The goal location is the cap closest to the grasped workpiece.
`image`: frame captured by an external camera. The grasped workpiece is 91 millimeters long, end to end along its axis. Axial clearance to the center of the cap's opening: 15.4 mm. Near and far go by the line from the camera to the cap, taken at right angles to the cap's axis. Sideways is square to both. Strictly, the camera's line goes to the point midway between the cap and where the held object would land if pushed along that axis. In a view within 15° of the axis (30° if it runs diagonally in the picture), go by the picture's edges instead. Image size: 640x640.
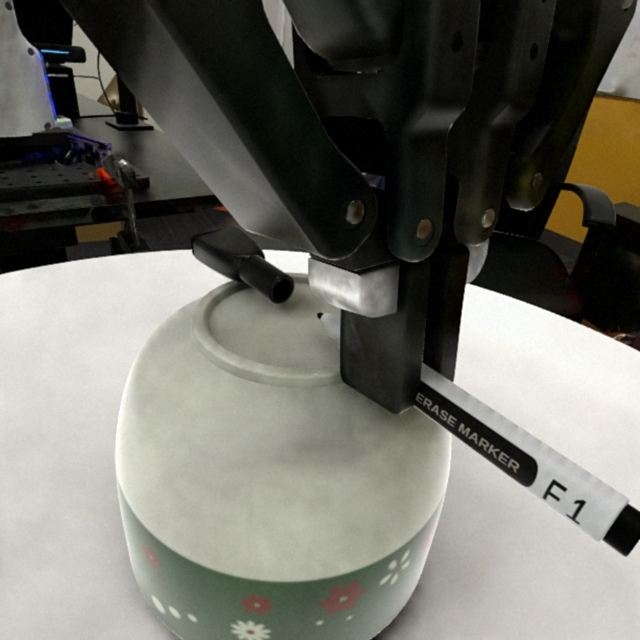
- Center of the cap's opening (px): [282, 289]
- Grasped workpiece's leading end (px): [316, 313]
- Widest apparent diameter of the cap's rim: 23 px
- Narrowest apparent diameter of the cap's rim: 16 px
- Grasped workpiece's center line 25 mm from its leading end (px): [374, 353]
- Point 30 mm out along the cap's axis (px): [344, 333]
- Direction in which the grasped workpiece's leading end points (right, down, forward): [-0.62, -0.44, 0.65]
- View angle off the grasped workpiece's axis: 49 degrees
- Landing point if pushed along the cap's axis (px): [287, 292]

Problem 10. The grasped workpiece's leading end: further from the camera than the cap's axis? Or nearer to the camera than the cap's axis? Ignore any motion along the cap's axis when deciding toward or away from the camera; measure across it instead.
Further

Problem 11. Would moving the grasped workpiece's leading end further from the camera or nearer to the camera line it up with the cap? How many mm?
3 mm nearer

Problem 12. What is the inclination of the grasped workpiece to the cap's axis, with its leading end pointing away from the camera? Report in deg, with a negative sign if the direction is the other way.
+1
